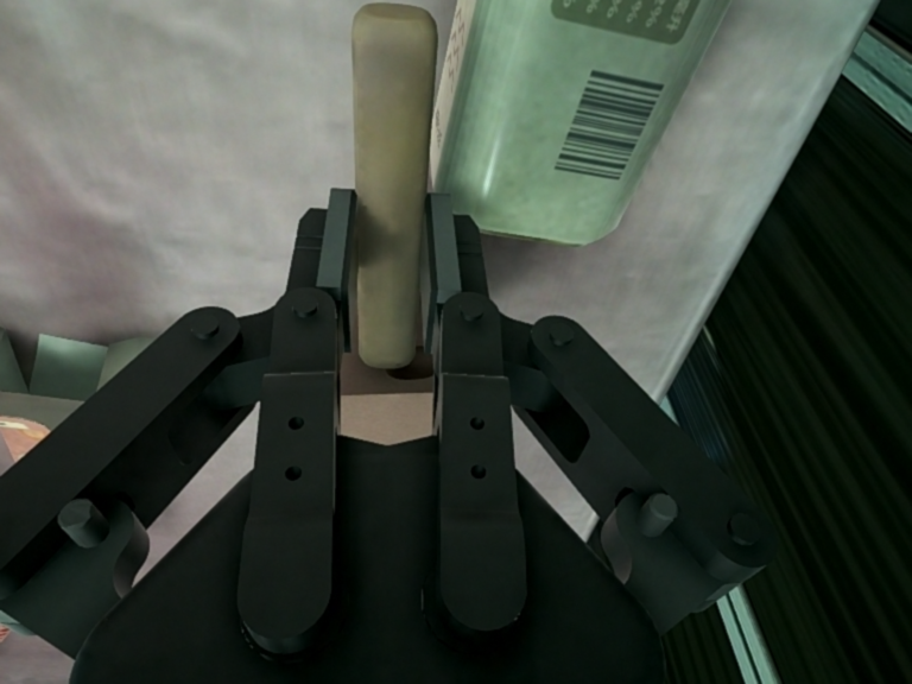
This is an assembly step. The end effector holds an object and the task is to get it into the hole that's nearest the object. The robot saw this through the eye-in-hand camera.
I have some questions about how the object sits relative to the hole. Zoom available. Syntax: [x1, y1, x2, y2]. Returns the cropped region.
[270, 170, 510, 410]
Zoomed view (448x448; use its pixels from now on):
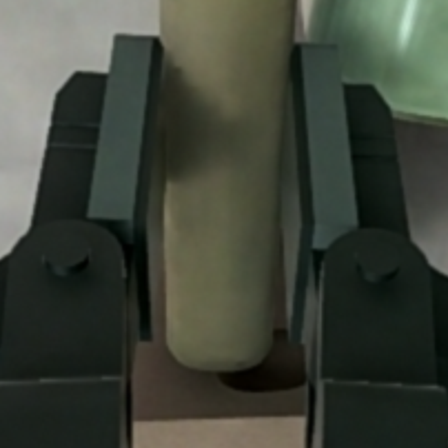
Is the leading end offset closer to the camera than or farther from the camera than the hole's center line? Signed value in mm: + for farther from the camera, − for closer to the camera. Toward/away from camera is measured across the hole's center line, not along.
3.9
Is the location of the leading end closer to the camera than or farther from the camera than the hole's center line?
farther
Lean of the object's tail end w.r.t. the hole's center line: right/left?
right
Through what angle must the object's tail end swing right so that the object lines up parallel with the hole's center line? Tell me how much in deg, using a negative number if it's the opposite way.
-7
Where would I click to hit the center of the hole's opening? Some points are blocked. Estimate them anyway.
(269, 359)
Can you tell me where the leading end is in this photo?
(219, 344)
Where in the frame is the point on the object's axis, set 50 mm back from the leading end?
(225, 105)
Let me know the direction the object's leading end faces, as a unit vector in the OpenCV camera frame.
[-0.10, 0.69, 0.72]
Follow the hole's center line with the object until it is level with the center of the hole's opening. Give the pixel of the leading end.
(220, 349)
